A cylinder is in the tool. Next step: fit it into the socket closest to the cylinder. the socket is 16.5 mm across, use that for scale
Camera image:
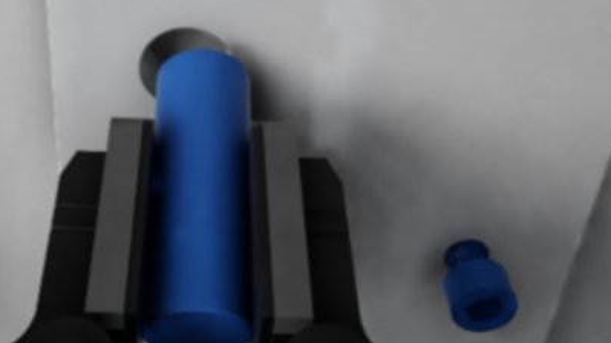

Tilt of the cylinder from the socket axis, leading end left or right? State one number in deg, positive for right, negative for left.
1
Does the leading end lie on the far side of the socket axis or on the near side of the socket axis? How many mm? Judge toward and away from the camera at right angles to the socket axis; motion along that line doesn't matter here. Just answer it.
0 mm
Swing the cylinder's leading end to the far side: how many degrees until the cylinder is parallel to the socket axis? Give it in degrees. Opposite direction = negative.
15
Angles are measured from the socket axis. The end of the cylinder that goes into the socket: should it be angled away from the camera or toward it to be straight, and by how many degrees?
Away from the camera, 15°
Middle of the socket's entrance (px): (187,69)
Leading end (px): (203,78)
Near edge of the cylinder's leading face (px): (204,46)
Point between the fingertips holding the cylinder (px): (200,190)
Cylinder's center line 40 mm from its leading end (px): (198,280)
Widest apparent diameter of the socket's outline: 94 px
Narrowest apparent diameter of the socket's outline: 79 px
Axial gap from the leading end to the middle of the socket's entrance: 3 mm
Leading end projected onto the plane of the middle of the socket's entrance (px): (203,69)
